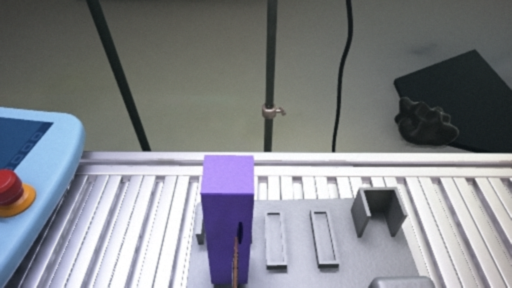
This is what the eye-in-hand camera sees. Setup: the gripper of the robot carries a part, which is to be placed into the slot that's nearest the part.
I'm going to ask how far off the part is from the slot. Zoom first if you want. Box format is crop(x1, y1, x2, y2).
crop(160, 178, 270, 288)
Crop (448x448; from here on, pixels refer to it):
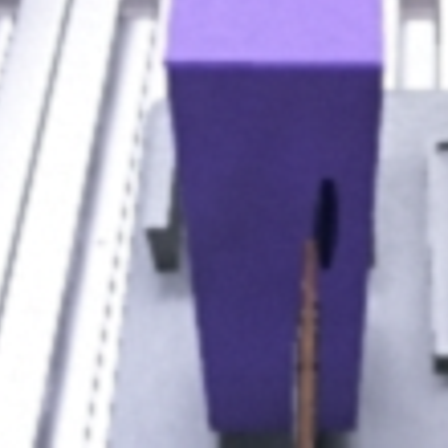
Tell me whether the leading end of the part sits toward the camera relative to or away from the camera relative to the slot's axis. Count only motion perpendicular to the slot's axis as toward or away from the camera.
toward
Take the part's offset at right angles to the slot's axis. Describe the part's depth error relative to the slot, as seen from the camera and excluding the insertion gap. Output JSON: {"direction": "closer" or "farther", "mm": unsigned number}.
{"direction": "closer", "mm": 3}
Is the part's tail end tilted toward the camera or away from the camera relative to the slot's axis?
toward
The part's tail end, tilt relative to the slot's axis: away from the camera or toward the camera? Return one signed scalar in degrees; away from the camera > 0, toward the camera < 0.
-21
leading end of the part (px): (309, 314)
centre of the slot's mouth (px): (325, 226)
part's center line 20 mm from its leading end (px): (306, 415)
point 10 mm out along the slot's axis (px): (325, 282)
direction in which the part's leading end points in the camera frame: [-0.04, -0.43, 0.90]
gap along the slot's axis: 0.017 m
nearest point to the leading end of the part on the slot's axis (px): (325, 322)
